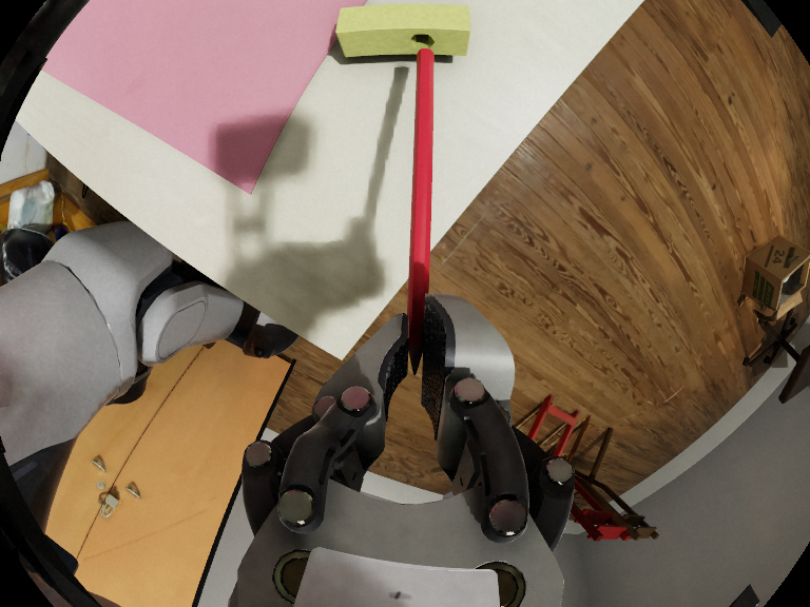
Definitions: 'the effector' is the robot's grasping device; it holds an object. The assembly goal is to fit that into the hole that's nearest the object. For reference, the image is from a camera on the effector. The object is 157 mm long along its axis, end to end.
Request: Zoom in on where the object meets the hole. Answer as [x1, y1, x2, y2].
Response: [380, 20, 490, 130]
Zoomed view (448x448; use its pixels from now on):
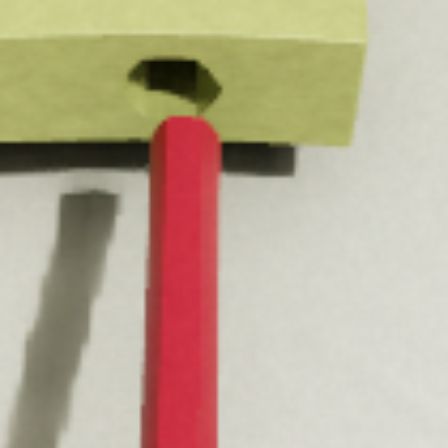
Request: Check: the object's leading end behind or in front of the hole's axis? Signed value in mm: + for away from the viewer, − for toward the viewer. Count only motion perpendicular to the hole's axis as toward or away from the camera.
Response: -1.7
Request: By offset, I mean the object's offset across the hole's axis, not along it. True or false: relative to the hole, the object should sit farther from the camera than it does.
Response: True
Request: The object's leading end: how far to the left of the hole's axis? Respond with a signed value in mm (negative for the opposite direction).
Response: -2.1
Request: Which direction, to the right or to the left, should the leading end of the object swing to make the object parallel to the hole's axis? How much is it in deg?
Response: 0°
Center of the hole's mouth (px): (170, 89)
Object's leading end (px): (185, 135)
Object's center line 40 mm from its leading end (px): (180, 386)
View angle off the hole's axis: 47°
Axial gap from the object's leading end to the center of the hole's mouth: 10.2 mm
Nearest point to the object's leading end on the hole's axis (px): (168, 143)
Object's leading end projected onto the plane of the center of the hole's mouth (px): (186, 81)
